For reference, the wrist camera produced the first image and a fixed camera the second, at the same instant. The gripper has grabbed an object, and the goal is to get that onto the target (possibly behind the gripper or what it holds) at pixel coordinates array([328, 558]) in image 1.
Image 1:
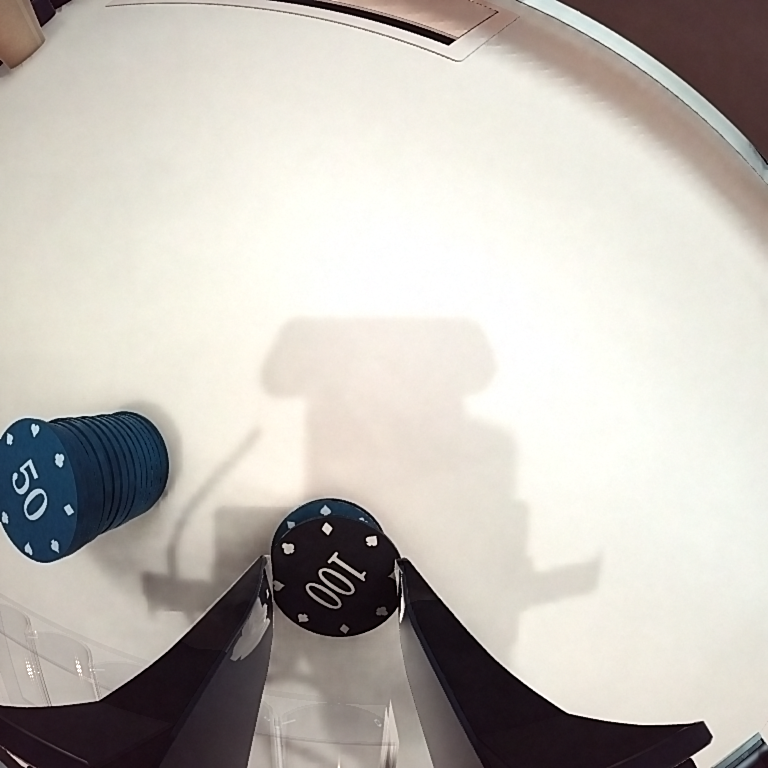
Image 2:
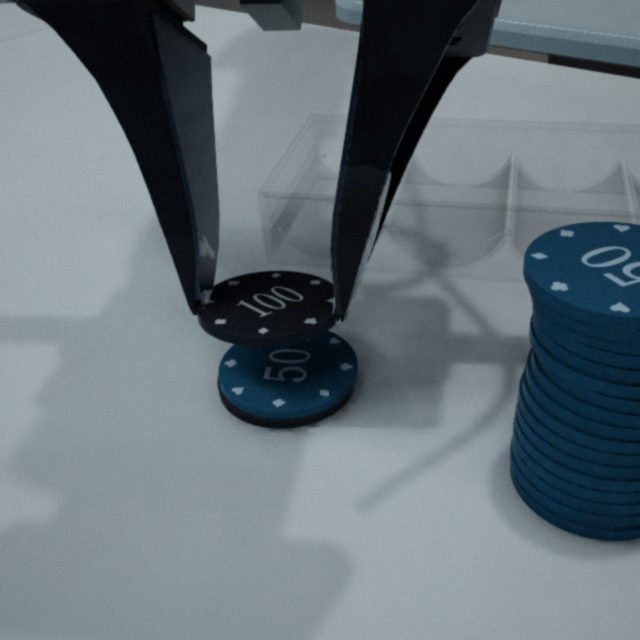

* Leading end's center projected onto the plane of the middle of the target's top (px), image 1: (339, 560)
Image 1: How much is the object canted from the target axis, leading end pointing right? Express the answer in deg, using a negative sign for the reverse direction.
-1
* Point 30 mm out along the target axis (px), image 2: (278, 271)
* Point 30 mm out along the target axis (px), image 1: (320, 591)
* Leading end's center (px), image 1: (336, 577)
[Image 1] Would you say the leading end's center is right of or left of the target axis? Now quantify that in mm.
Right, 3 mm
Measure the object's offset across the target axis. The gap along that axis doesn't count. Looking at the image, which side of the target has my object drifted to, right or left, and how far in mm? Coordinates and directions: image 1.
Right, 3 mm
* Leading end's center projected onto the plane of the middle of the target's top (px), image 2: (276, 362)
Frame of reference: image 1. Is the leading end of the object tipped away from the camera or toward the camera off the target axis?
Toward
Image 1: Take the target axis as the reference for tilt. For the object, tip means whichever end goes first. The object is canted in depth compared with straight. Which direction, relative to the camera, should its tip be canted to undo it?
Away from the camera
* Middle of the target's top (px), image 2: (287, 364)
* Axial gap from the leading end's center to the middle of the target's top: 17 mm
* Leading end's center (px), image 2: (270, 310)
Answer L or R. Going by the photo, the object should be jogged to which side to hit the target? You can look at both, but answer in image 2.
R
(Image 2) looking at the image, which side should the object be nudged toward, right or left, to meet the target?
right
